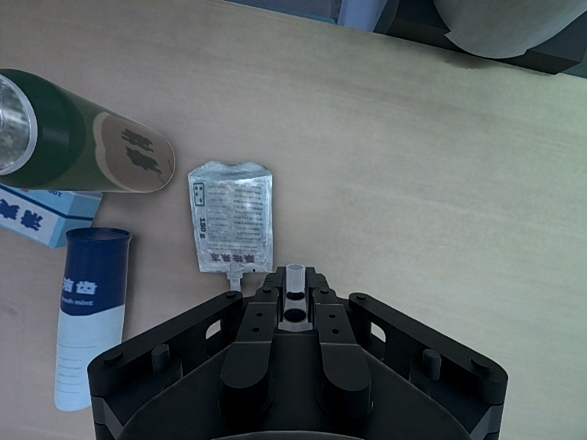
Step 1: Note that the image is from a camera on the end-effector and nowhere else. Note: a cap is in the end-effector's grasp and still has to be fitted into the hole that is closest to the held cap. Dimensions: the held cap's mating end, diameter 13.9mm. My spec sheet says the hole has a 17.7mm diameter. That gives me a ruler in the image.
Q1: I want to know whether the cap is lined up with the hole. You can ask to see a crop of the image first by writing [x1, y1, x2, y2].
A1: [230, 240, 330, 340]
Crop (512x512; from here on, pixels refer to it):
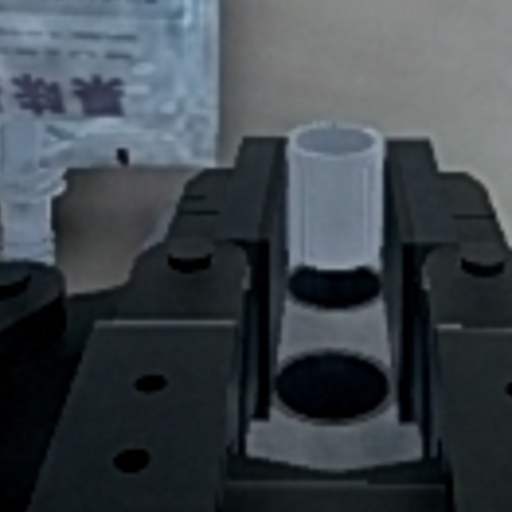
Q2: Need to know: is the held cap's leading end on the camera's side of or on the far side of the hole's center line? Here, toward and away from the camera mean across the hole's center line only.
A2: Camera's side
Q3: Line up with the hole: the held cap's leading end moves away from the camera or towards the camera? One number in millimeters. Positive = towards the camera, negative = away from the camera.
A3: -3.7
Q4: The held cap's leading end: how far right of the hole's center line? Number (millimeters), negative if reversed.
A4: 0.1
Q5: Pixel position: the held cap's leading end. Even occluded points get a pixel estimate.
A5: (333, 252)
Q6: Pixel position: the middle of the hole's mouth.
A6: (331, 384)
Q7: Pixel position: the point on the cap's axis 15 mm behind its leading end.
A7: (334, 153)
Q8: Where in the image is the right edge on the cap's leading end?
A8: (381, 252)
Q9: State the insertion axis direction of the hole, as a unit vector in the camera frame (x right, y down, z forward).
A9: [-0.01, 0.99, 0.12]
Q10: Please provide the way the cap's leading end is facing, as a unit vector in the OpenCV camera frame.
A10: [-0.01, 0.99, 0.12]
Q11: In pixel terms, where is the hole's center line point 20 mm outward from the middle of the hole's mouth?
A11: (333, 259)
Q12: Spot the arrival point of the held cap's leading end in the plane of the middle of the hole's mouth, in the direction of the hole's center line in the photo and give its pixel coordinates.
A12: (331, 398)
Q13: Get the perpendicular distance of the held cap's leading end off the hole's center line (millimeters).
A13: 3.7 mm
